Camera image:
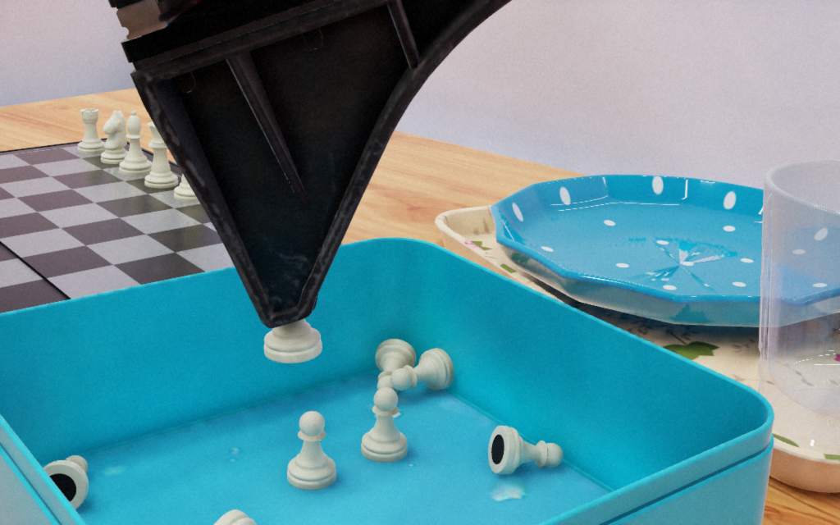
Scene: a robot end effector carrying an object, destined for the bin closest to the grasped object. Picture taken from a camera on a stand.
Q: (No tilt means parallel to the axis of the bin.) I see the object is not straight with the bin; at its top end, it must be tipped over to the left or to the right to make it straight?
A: It must be tipped to the right.
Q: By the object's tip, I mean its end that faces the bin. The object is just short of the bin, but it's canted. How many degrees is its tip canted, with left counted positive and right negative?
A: -3.4°
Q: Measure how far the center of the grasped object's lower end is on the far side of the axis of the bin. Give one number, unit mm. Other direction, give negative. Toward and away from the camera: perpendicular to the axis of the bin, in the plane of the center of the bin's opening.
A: -1
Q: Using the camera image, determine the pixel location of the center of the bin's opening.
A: [343, 367]
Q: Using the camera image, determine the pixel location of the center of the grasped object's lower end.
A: [293, 351]
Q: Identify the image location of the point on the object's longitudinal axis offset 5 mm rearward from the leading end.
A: [292, 335]
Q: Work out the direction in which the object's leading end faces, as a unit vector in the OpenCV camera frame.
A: [0.02, 0.94, 0.33]
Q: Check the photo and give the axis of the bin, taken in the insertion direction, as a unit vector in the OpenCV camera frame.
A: [-0.04, 0.94, 0.34]
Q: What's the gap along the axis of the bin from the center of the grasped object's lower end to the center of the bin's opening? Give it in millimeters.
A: 5 mm
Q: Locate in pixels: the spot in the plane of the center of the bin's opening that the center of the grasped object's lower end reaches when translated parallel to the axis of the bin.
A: [293, 368]
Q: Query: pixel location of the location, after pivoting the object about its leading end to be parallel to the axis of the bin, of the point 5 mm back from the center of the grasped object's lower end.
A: [293, 335]
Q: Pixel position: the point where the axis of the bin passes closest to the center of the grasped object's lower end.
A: [344, 350]
